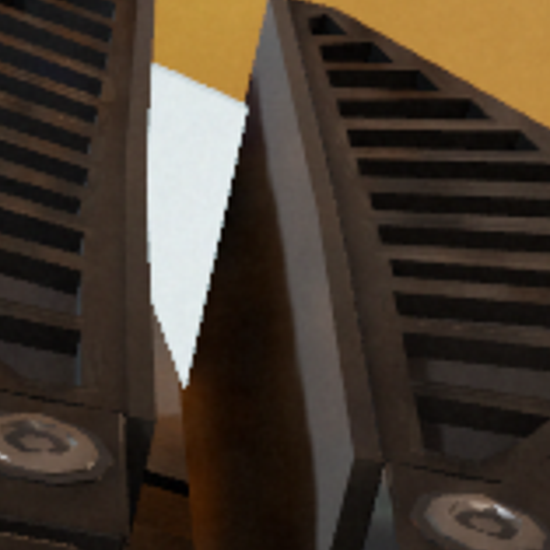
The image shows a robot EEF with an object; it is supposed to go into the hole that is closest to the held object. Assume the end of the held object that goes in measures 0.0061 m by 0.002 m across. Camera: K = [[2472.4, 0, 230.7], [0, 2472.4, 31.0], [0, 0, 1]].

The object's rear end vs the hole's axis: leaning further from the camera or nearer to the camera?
Nearer
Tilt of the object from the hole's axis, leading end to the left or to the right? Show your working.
Leading end at (191, 401)
20 mm back along its center line: (163, 100)
If it were straight, that would be at (290, 112)
The difference has a component of 123.1 px to the left
At about 15.93 px/mm, that's 123.1 / 15.93 = 7.7 mm
Its rear end leans asin(7.7 / 20) = 23° that way, so its leading end points to the right
Final answer: Right
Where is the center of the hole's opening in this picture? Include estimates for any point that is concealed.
(160, 481)
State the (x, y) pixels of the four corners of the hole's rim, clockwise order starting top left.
(110, 459), (209, 488), (210, 503), (109, 473)
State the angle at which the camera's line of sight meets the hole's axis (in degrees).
70°
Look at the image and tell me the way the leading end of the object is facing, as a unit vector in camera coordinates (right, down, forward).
[0.09, 0.97, 0.22]
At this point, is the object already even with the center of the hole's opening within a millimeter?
No
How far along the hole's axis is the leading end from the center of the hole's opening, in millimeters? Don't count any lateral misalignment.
5.8 mm
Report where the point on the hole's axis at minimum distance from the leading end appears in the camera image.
(187, 400)
